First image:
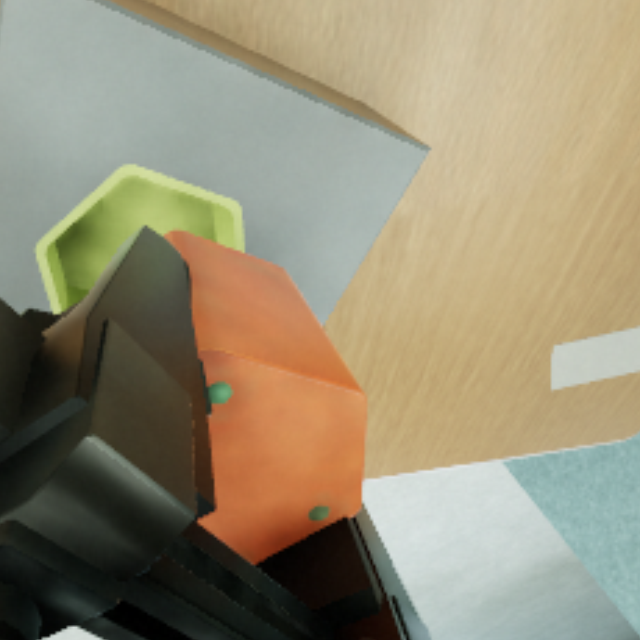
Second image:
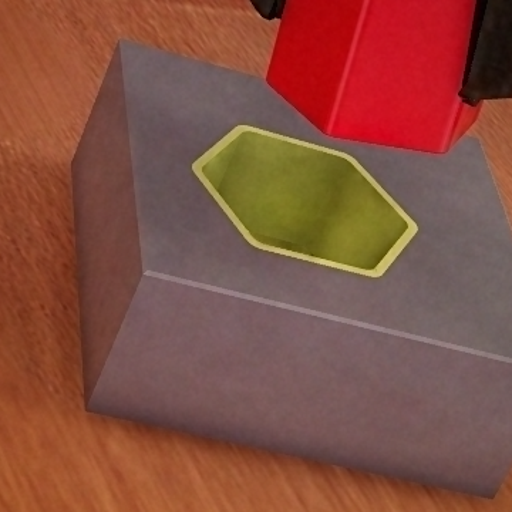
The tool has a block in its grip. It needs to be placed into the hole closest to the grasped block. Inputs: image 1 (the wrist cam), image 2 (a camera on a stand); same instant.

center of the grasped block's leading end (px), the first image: (188, 340)
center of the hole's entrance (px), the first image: (147, 277)
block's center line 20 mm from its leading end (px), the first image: (202, 402)
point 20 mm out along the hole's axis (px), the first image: (161, 330)
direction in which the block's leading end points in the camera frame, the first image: [-0.16, -0.57, 0.80]
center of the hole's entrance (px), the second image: (304, 198)
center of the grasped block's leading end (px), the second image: (370, 100)
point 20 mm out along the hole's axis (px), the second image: (342, 116)
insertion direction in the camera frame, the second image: [-0.37, 0.77, 0.52]
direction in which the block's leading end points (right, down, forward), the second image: [-0.24, 0.84, 0.49]
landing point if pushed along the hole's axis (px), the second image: (323, 199)
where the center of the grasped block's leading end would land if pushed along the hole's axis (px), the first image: (167, 275)
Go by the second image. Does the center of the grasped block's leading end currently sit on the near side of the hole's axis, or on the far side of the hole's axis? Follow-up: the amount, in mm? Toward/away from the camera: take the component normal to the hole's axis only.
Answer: 3 mm to the far side
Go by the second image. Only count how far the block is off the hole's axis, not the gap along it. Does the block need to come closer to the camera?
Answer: Yes.
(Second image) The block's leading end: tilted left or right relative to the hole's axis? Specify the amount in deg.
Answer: 8.3° right
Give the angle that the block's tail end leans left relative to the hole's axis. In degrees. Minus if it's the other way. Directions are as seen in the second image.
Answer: +8.3
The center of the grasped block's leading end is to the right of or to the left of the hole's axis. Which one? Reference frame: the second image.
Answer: right
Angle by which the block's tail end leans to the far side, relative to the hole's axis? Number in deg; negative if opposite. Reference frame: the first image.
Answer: -8.0
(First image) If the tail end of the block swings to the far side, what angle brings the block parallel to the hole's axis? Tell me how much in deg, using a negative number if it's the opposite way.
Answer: +8.0
